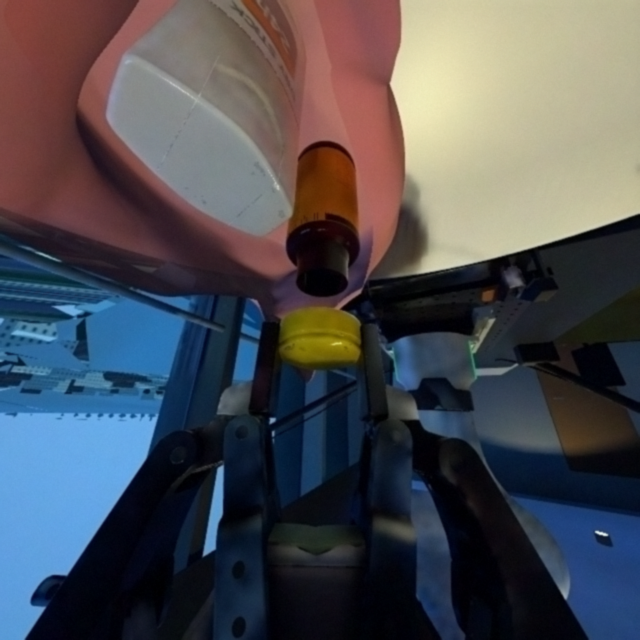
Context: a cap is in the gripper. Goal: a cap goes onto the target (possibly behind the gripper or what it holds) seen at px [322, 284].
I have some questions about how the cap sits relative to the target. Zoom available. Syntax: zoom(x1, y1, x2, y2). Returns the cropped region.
zoom(220, 170, 420, 370)
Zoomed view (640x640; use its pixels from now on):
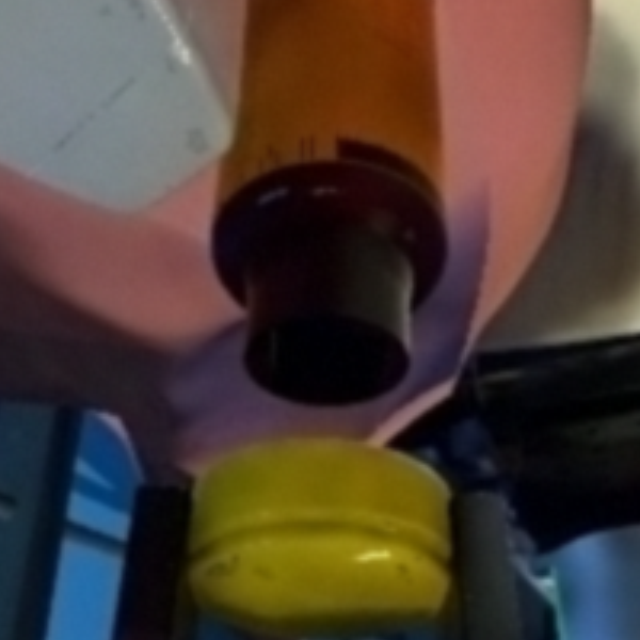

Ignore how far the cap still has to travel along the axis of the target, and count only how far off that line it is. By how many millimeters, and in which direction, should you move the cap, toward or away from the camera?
11.8 mm away from the camera

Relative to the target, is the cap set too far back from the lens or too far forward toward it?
Too far forward toward the lens, 11.8 mm.

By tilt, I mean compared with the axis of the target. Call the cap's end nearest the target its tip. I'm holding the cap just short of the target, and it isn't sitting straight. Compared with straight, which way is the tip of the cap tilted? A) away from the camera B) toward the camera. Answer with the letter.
A

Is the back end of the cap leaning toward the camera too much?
Yes

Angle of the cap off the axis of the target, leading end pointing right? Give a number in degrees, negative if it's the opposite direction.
0
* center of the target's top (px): (326, 365)
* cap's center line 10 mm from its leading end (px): (319, 570)
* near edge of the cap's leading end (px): (323, 438)
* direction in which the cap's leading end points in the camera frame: [0.03, -0.86, 0.51]
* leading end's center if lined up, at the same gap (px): (322, 535)
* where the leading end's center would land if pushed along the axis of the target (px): (326, 328)
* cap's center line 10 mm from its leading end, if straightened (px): (320, 573)
